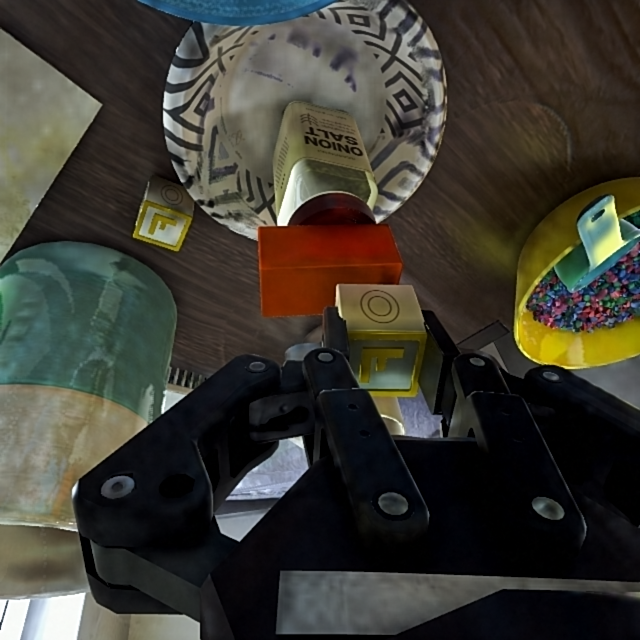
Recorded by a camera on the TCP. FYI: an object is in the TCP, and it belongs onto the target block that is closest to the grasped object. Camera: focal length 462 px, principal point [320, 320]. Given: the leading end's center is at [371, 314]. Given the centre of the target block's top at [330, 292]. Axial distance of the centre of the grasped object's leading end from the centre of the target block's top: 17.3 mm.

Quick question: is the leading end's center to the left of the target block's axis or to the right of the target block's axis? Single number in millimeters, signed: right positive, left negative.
14.1
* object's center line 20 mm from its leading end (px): [377, 346]

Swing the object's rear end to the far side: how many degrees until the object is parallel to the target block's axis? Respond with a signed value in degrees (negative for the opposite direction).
12

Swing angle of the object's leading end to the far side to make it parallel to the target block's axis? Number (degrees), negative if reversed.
-12
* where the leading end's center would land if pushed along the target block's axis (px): [363, 285]
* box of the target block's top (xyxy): [259, 263, 404, 318]
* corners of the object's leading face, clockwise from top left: [336, 282], [413, 284], [402, 343], [332, 342]

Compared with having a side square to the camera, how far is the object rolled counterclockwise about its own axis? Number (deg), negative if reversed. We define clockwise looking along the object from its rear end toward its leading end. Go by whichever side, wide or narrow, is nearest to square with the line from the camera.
-14
